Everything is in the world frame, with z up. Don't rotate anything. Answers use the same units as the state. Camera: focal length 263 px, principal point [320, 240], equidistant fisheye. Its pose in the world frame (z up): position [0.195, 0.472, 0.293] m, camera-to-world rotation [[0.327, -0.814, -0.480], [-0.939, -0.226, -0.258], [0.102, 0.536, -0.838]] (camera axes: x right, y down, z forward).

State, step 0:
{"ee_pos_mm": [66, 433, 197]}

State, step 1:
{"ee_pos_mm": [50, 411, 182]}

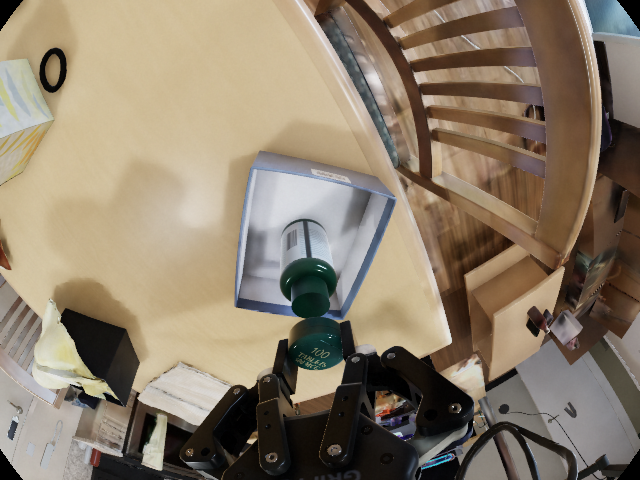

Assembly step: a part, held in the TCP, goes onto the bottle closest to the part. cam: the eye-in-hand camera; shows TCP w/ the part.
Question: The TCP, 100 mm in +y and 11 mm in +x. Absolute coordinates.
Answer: [61, 511, 182]
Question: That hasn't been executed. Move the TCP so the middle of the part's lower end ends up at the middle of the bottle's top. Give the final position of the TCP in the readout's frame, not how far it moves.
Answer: [49, 412, 152]
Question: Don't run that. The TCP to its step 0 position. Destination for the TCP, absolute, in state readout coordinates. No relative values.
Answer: [66, 433, 197]
